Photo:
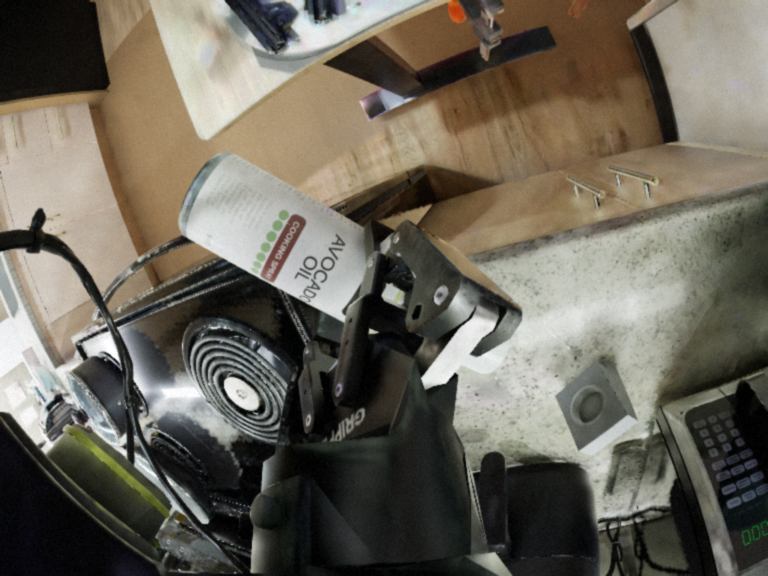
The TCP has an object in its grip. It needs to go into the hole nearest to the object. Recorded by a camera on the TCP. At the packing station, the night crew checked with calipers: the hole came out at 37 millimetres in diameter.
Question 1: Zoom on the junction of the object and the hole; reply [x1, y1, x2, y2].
[280, 180, 650, 550]
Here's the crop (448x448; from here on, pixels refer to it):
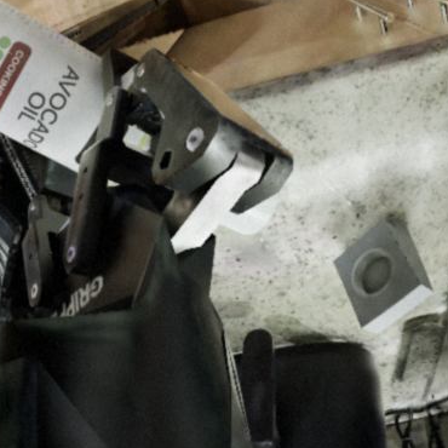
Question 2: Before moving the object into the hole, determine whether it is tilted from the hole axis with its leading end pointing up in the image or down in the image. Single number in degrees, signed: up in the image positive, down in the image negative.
0
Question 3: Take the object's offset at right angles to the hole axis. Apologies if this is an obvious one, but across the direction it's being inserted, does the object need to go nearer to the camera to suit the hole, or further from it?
further
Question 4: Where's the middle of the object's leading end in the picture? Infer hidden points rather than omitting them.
(257, 208)
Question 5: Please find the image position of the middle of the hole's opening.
(372, 272)
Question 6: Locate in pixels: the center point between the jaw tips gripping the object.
(92, 103)
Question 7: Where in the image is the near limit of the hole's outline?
(387, 281)
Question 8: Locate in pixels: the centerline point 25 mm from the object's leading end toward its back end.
(225, 190)
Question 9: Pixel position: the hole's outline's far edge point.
(357, 264)
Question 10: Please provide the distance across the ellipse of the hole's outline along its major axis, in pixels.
45
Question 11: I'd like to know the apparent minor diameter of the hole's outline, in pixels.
34
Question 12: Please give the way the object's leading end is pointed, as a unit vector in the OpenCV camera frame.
[0.83, 0.47, 0.30]
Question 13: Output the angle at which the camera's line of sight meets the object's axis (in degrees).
52
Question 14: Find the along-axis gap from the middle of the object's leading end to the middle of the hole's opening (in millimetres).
160.9
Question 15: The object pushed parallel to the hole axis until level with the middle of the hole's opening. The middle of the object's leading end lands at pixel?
(384, 279)
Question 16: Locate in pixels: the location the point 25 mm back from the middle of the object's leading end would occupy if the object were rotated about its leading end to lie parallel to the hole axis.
(225, 190)
